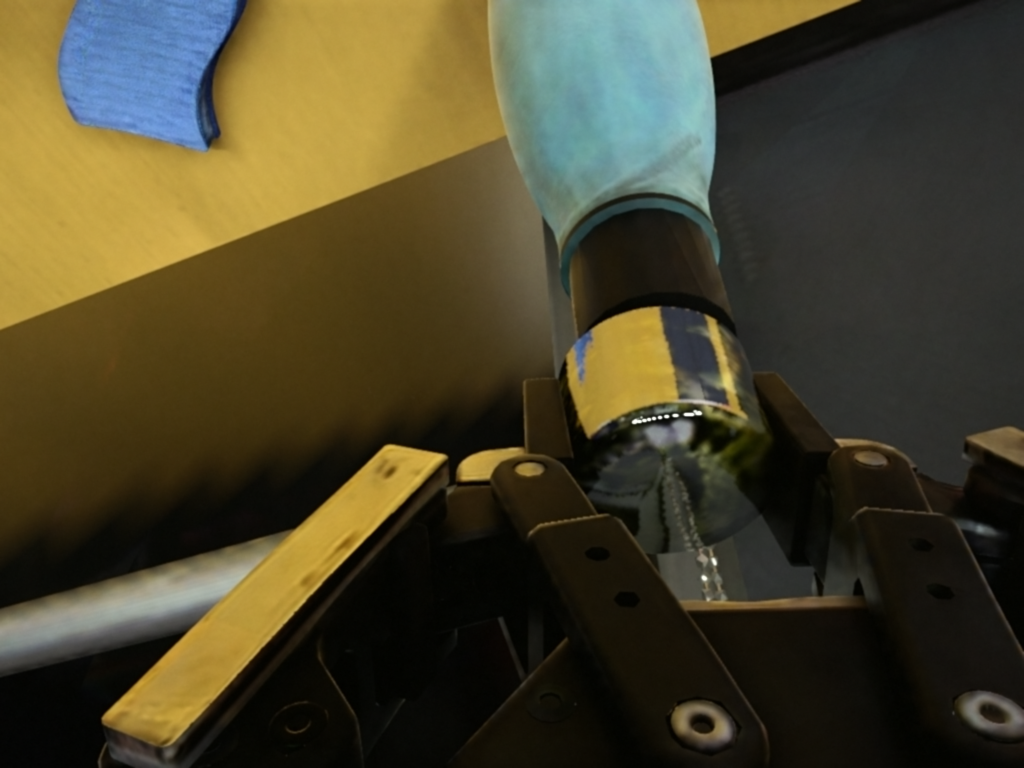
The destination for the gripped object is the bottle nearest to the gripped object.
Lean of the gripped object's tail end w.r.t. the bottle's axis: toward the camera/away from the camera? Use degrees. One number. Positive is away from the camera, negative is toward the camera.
-7
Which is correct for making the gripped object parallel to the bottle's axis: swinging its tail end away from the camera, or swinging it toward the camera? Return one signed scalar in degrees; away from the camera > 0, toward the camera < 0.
+7
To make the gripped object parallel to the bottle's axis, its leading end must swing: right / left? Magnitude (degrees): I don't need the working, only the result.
0°
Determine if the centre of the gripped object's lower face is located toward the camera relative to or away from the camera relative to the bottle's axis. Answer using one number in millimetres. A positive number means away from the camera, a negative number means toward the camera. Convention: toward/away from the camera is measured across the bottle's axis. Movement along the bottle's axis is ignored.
+0.2
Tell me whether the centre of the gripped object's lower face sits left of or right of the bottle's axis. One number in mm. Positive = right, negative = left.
-2.4
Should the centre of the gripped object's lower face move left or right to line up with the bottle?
Right
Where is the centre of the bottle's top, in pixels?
x=657, y=352
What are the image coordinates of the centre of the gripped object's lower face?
x=651, y=382
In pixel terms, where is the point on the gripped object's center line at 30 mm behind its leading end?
x=672, y=491
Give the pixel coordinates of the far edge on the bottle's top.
x=667, y=403
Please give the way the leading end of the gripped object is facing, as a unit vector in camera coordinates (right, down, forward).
[0.01, -0.65, 0.76]
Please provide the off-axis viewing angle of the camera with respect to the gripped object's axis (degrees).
41°
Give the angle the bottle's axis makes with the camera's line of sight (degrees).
46°
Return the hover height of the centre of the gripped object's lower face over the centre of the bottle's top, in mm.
8.0 mm
